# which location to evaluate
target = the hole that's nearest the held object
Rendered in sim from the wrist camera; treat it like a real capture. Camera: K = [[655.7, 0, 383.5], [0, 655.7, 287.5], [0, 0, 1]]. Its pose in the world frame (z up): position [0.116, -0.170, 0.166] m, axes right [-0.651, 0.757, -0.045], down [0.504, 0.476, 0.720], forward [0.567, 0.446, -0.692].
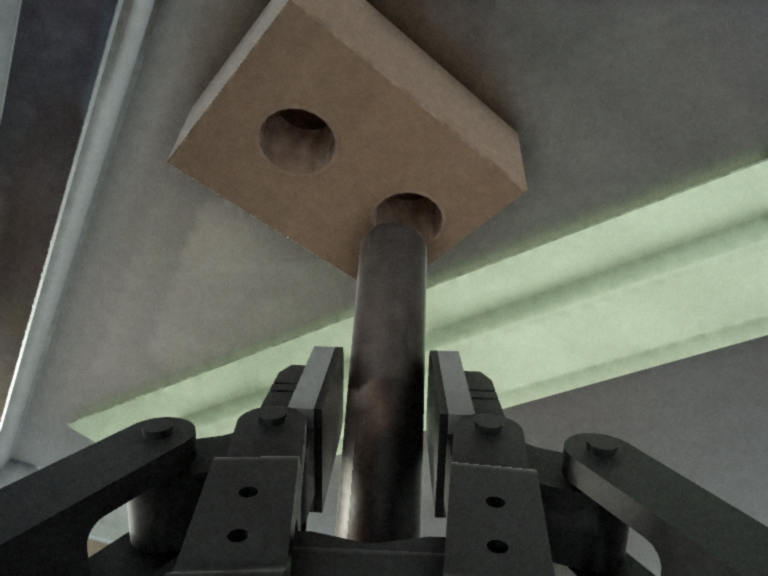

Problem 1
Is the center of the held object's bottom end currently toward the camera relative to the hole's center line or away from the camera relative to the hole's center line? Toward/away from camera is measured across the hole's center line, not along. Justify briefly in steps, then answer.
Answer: Leading end at (393, 237), hole at (407, 220)
Gap along the axis ≈ 4.6 mm
Pushed straight in, it lands at (394, 226)
Its miss has a component of 6.4 px away from the camera
Scale that way ≈ 2.79 px/mm
Offset = 6.4 / 2.79 = 2.3 mm
=> away

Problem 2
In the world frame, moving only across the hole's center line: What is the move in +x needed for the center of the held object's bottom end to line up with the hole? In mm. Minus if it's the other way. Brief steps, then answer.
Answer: Move right ≈ 3.6 mm, along [-0.64, 0.77, 0.00]
Move away from the camera ≈ -2.3 mm, along [0.77, 0.64, 0.00]
x: 3.6 × -0.64 + -2.3 × 0.77 = -4.1 mm
=> -4.1

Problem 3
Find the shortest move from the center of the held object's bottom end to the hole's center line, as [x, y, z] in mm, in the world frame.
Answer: [-4.0, 1.3, 0.0]

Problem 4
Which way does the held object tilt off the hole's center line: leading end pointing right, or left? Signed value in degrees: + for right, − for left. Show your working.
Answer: Leading end at (393, 237)
50 mm back along its center line: (384, 418)
If it were straight, that would be at (386, 390)
The difference has a component of 1.3 px left
At about 4.41 px/mm, that's 1.3 / 4.41 = 0.3 mm
Its rear end leans asin(0.3 / 50) = 0° that way
=> 0

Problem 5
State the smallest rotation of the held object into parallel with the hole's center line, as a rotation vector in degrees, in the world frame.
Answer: [10, -13, 0]

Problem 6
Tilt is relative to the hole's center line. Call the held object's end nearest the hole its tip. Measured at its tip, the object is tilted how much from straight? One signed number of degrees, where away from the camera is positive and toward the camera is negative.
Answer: -16°

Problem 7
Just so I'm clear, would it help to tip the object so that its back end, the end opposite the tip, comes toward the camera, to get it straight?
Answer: Yes

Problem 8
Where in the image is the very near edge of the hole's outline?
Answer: (409, 192)

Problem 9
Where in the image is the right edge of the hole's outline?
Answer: (442, 221)

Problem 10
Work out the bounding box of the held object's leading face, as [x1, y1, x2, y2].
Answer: [363, 220, 423, 252]

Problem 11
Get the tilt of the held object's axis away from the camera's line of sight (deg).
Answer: 58°

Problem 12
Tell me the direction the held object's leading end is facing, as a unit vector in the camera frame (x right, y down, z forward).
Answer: [0.05, -0.89, 0.46]
